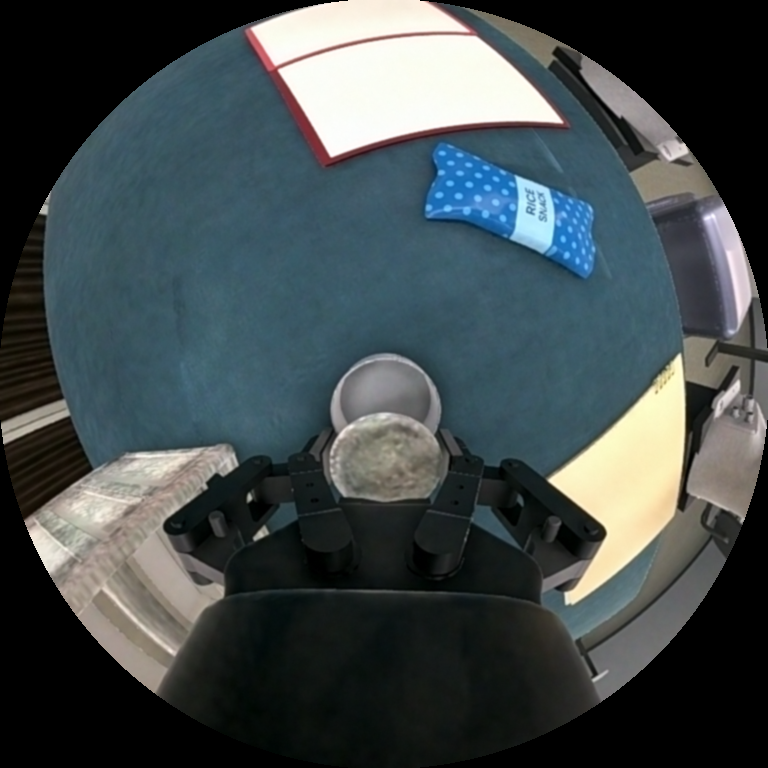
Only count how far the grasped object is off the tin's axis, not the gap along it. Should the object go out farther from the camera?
No
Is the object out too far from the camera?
Yes
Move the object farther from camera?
No
